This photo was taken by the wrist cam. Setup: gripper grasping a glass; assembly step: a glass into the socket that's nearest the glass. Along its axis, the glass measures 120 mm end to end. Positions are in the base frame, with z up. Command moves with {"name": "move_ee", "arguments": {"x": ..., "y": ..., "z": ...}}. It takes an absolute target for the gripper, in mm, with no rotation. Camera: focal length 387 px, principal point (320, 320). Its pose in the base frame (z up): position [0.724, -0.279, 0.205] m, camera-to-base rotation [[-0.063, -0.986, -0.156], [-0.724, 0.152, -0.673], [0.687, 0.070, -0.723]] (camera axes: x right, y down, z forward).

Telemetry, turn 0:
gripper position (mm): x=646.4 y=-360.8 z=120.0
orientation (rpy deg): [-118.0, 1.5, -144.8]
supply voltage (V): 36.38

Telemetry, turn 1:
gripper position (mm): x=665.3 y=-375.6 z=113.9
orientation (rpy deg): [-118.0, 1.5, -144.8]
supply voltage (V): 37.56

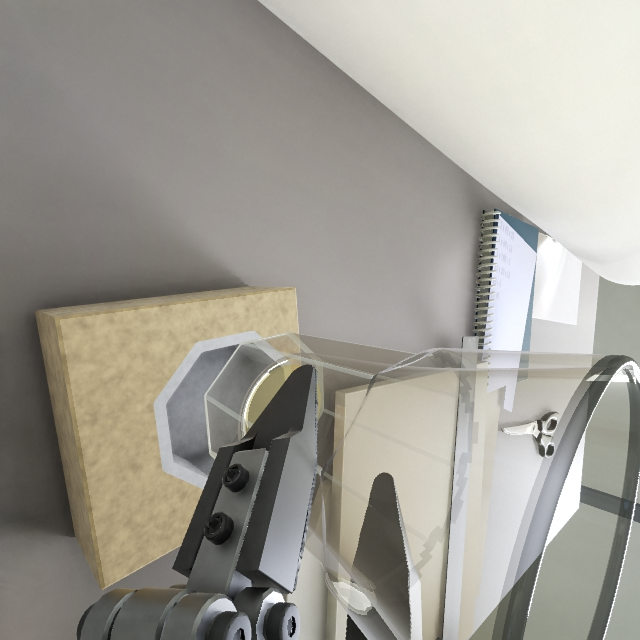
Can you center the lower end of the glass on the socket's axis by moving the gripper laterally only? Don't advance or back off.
{"name": "move_ee", "arguments": {"x": 656.5, "y": -372.2, "z": 113.9}}
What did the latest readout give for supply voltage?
37.56 V
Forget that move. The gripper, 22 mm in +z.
{"name": "move_ee", "arguments": {"x": 665.3, "y": -375.6, "z": 135.9}}
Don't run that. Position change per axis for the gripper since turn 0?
x=18.9 y=-14.8 z=-6.1
